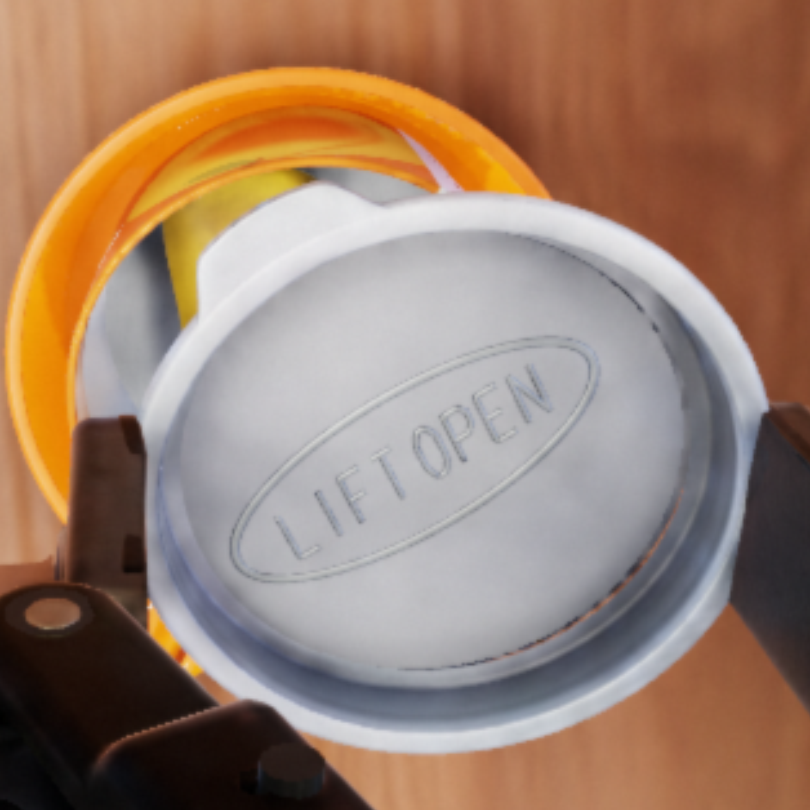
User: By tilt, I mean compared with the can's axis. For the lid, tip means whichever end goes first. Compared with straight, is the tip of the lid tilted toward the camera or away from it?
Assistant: The tip is tilted 11° toward the camera.
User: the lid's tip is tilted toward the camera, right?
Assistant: yes
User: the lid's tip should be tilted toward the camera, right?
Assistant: no
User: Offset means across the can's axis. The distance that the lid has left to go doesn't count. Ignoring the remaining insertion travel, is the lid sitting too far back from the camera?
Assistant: No.
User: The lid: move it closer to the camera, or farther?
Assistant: Farther
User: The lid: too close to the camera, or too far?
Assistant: Too close
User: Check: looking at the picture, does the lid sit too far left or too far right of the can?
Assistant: Too far right
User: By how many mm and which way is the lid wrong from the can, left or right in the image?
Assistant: 11.9 mm right
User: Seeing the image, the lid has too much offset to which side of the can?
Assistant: The right
